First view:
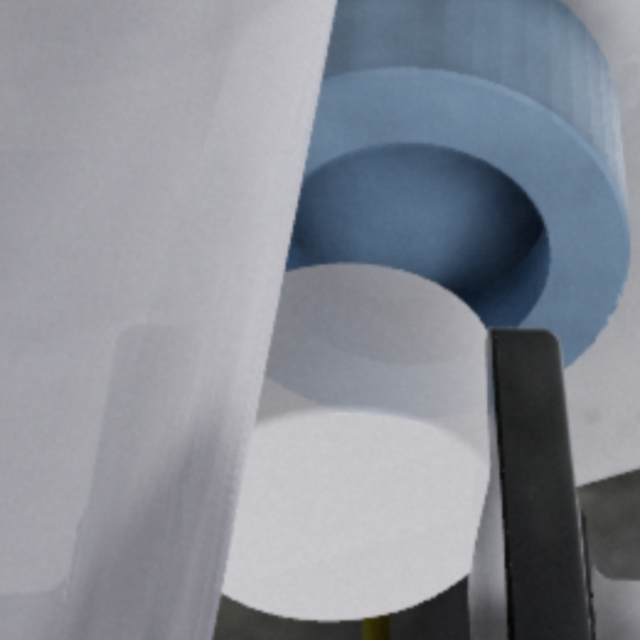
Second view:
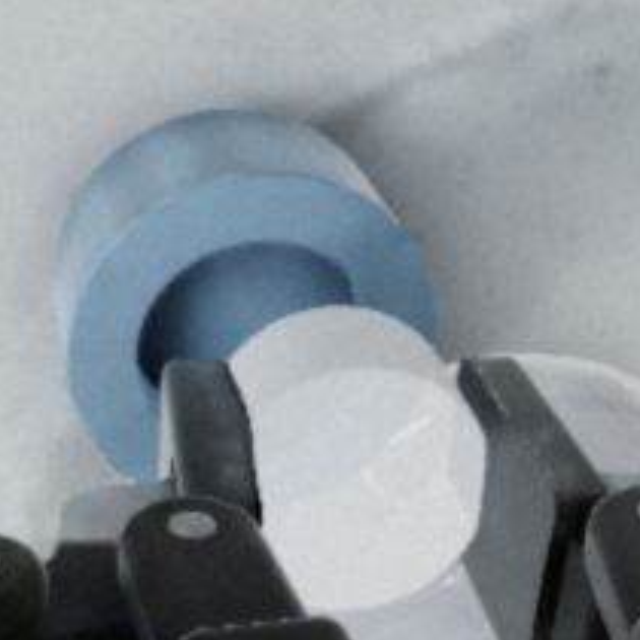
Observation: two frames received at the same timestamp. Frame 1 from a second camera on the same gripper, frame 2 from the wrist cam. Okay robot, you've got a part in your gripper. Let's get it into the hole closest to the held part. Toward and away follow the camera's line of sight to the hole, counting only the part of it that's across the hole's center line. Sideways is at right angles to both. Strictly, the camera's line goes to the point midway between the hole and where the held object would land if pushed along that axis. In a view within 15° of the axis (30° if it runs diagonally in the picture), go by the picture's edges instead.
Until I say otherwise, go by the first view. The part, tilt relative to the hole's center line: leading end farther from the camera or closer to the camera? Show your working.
If it were straight, the part would be seen about 43° from end-on
It's seen about 47° from end-on
Its back end leans 47 - 43 = 4° farther from the camera, so its leading end points closer to the camera
Answer: Closer
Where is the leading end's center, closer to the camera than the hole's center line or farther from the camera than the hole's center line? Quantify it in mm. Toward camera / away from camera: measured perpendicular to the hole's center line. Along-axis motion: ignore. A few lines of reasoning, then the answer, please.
The first view: leading end at (344, 374), hole at (410, 258)
The second view: leading end at (330, 425), hole at (256, 352)
Let g be the gap along the axis, d the offset away from the first view's camera, and s the offset to the right in the first view
s ≈ -5.3 mm
In the first view it looks 11.6 mm out along the axis: 0.63 g + 0.78 d + 0.02 s = 11.6
In the second view it looks 11.2 mm out along the axis: 0.48 g - 0.79 d - 0.37 s = 11.2
Solving: g = 18.9 mm, d = -0.2 mm
Answer: Closer, 0.2 mm
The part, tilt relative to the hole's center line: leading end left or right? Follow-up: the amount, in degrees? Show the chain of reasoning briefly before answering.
Leading end at (344, 374)
10 mm back along its center line: (341, 454)
If it were straight, that would be at (334, 449)
The difference has a component of 7.4 px right
At about 10.86 px/mm, that's 7.4 / 10.86 = 0.7 mm
Its back end leans asin(0.7 / 10) = 4° that way, so its leading end points left
Answer: Left, 4°
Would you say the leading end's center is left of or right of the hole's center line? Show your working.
Leading end at (344, 374), hole at (410, 258)
Gap along the axis ≈ 18.9 mm
Pushed straight in, it lands at (360, 252)
Its miss has a component of 49.6 px left
Scale that way ≈ 9.31 px/mm
Offset = 49.6 / 9.31 = 5.3 mm
Answer: Left
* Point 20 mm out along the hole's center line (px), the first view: (398, 388)
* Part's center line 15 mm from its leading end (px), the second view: (353, 483)
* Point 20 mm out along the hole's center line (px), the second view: (288, 428)
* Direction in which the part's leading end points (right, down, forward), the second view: [-0.01, -0.26, 0.97]
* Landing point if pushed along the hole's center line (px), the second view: (297, 353)
